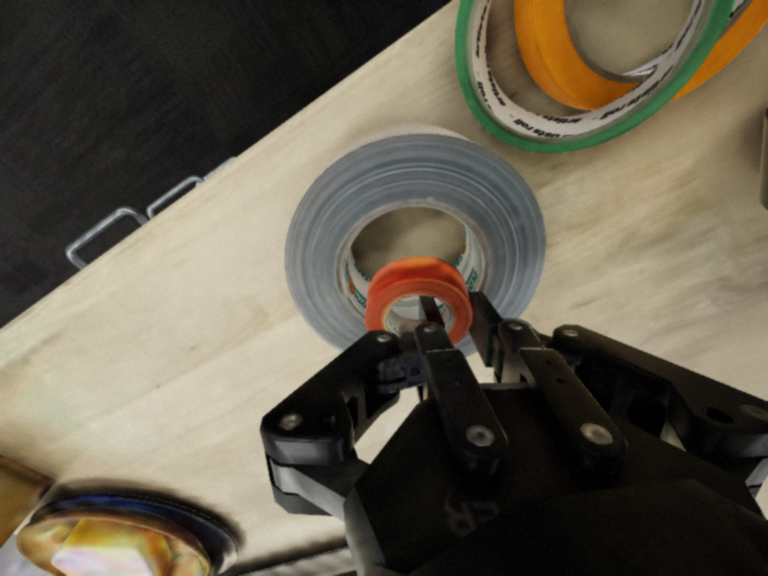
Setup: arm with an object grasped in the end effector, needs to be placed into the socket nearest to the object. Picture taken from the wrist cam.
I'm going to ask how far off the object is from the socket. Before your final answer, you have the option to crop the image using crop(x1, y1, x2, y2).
crop(290, 130, 540, 380)
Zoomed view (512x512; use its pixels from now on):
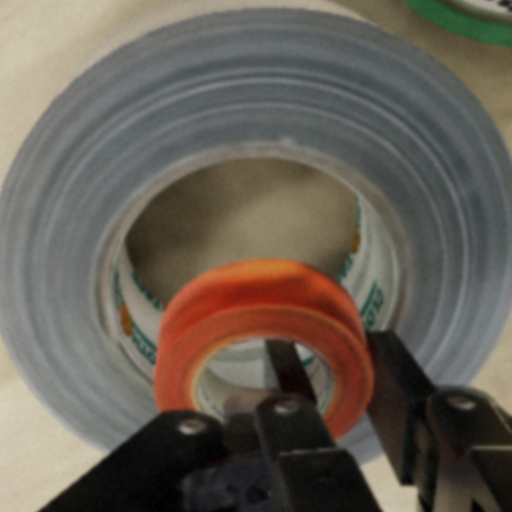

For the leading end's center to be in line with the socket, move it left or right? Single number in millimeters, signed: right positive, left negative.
0

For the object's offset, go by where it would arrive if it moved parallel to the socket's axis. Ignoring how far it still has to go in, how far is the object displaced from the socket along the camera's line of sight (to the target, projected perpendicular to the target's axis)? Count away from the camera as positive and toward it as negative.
+11 mm

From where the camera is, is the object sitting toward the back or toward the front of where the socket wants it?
back

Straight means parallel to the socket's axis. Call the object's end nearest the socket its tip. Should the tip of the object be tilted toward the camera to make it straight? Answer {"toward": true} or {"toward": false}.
{"toward": false}

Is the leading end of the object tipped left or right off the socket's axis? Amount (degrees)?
Right, 1.4°
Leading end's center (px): (259, 342)
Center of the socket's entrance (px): (252, 298)
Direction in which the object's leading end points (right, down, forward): [0.00, -0.61, 0.79]
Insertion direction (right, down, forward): [0.00, -0.53, 0.85]
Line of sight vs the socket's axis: 30.1°
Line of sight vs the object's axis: 39.5°
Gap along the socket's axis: 4 mm
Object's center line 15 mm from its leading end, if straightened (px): (264, 376)
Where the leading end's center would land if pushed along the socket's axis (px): (258, 333)
